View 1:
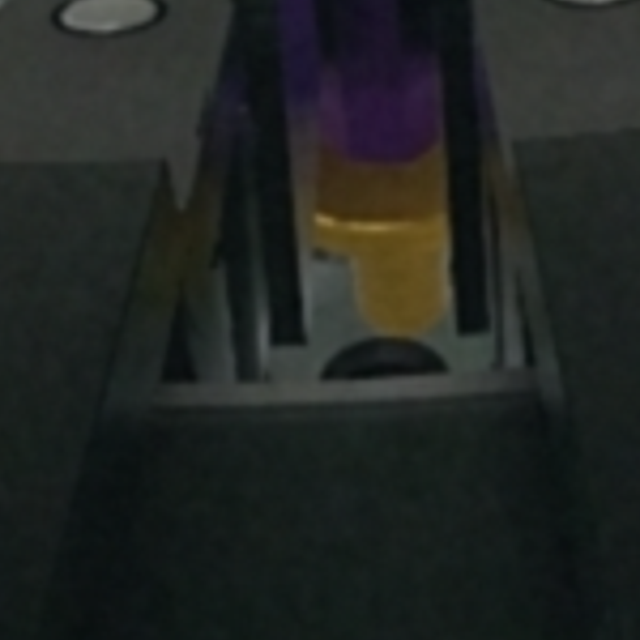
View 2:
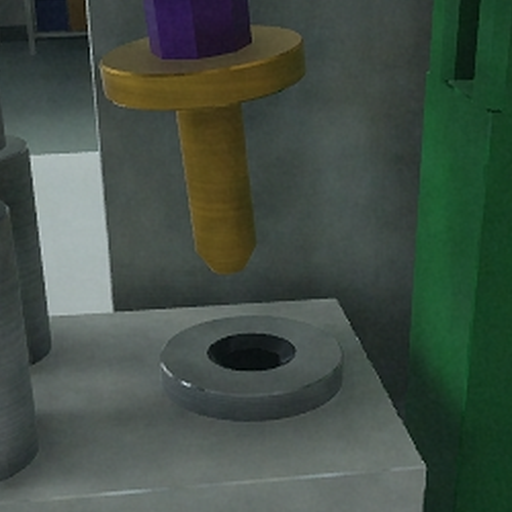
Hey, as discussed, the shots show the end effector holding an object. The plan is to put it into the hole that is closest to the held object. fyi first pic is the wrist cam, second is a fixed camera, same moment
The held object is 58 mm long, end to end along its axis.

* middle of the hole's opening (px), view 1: (384, 384)
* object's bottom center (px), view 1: (405, 317)
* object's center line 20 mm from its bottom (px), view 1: (391, 175)
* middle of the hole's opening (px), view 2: (251, 351)
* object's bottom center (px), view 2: (228, 266)
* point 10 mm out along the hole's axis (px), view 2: (250, 285)
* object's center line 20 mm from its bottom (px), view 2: (209, 115)
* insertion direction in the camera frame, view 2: [0.01, 0.89, 0.45]
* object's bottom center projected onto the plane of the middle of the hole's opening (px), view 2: (231, 366)
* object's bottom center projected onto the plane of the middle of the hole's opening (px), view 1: (416, 418)

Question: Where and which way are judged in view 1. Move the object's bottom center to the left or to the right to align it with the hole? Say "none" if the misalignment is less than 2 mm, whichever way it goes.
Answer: left

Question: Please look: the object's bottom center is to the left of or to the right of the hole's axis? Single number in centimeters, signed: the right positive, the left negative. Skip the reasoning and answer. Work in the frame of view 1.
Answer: 0.26

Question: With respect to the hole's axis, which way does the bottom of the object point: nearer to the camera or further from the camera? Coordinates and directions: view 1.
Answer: further

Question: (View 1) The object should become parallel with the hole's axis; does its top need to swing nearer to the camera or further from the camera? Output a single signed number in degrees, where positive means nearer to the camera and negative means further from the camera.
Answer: -6

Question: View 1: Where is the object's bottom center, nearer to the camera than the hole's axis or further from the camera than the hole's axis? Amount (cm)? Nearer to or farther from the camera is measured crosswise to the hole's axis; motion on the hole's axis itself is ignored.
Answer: 0.47 cm nearer

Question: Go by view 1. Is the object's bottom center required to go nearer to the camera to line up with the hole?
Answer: no

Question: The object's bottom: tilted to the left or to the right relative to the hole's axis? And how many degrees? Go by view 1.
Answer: 0°

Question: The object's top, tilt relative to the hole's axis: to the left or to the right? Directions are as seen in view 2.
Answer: left
